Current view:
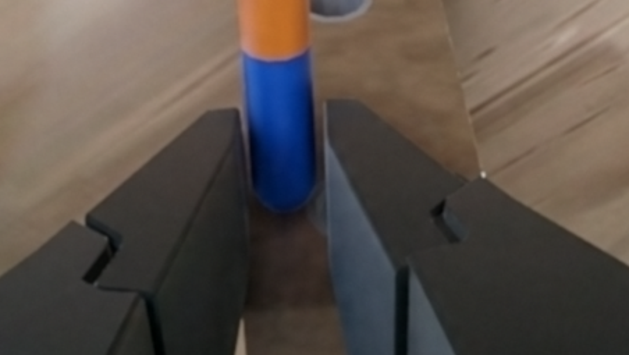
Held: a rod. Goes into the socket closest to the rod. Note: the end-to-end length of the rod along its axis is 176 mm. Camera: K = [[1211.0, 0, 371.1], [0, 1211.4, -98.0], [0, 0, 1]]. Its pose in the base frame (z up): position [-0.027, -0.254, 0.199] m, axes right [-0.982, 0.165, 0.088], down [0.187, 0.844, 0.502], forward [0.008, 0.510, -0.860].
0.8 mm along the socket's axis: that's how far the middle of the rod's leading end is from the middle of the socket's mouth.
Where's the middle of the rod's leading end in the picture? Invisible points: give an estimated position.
(285, 204)
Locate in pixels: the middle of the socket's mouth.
(355, 205)
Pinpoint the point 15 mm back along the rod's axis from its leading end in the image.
(280, 105)
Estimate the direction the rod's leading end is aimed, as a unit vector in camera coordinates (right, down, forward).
[0.02, 0.90, 0.44]
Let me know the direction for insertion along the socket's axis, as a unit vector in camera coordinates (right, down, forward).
[0.01, 0.86, 0.50]
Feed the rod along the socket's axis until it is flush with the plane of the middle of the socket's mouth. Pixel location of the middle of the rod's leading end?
(286, 209)
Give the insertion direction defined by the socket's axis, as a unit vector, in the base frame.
[0.16, 0.99, 0.00]
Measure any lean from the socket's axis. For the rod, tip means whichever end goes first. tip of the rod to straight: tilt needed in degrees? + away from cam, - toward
+4.5°
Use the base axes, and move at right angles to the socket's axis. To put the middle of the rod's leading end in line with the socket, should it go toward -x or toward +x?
-x
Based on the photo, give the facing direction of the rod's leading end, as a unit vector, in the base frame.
[0.16, 0.98, 0.08]
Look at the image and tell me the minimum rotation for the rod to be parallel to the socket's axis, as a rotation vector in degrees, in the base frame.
[-4, 1, 0]
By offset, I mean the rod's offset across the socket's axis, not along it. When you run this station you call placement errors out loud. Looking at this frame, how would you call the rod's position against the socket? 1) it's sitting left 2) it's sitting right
1
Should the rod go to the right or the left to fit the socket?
It should go to the right.
